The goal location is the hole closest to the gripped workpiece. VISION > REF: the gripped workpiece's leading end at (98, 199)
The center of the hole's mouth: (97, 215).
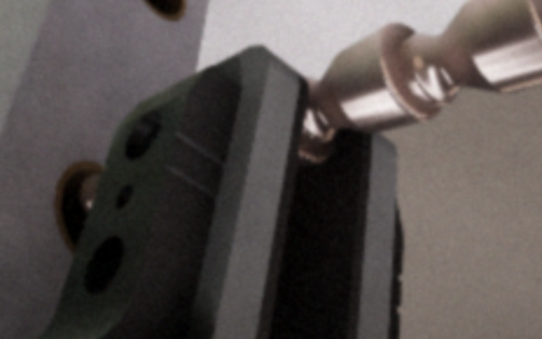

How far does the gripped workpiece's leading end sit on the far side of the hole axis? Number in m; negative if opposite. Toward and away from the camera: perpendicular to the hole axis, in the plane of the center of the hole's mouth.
0.000
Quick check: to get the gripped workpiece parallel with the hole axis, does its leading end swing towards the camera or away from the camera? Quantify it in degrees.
Towards, 12°
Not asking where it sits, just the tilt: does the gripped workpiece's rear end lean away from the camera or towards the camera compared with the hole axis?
Towards
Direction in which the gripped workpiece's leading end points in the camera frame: [-0.60, 0.33, 0.73]
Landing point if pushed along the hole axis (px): (91, 201)
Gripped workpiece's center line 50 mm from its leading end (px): (321, 109)
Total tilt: 12°
